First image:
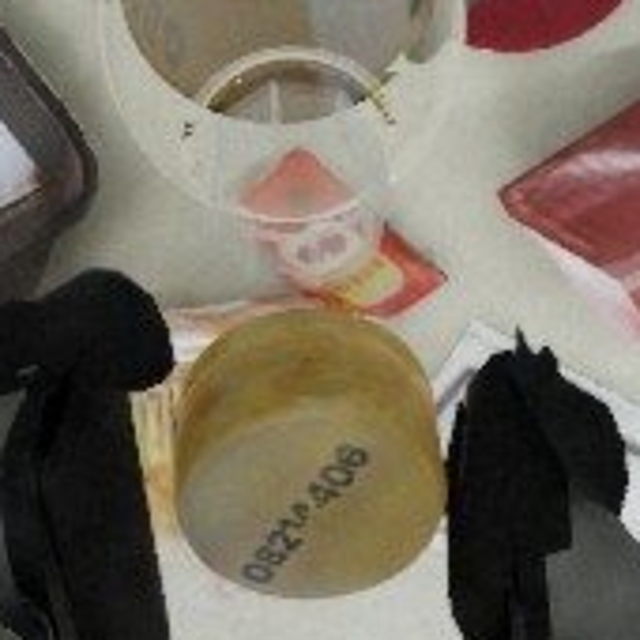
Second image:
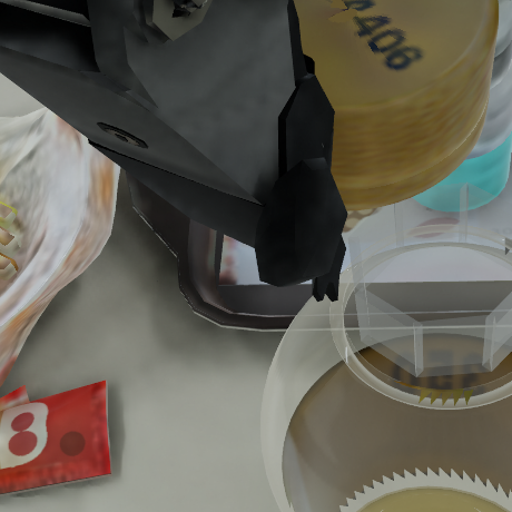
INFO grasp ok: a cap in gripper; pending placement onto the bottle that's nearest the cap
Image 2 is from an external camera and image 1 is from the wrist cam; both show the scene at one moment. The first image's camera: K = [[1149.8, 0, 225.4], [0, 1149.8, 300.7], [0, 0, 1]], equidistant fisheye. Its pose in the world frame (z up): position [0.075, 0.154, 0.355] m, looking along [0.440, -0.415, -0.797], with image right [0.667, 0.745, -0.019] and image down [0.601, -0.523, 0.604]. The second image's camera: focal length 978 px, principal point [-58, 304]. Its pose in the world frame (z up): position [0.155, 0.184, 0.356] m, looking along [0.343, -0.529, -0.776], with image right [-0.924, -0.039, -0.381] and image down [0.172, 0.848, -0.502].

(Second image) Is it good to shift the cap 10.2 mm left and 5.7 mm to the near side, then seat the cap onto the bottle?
Not yet. That move goes the wrong way. Swing the cap's back end 3° left, pivoting on its leading end. Move the cap 10.2 mm right and 5.7 mm to the near side. Then slide it straight on.
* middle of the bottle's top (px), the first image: [298, 211]
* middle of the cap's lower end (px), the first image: [306, 410]
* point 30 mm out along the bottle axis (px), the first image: [307, 368]
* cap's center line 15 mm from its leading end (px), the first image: [310, 501]
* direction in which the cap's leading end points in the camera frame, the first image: [0.02, -0.56, 0.83]
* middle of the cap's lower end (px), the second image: [348, 112]
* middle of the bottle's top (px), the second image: [442, 254]
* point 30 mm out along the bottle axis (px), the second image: [447, 104]
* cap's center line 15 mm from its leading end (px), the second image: [348, 24]
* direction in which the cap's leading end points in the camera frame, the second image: [0.34, 0.48, 0.81]
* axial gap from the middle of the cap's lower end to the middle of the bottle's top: 23.7 mm
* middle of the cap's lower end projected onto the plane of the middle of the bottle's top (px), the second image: [358, 224]
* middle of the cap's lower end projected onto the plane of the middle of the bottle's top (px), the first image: [299, 287]

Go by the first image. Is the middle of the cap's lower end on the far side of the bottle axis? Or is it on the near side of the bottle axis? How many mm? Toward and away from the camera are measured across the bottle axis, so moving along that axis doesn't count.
far side, 11.7 mm

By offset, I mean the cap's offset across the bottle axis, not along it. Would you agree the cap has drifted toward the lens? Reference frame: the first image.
No
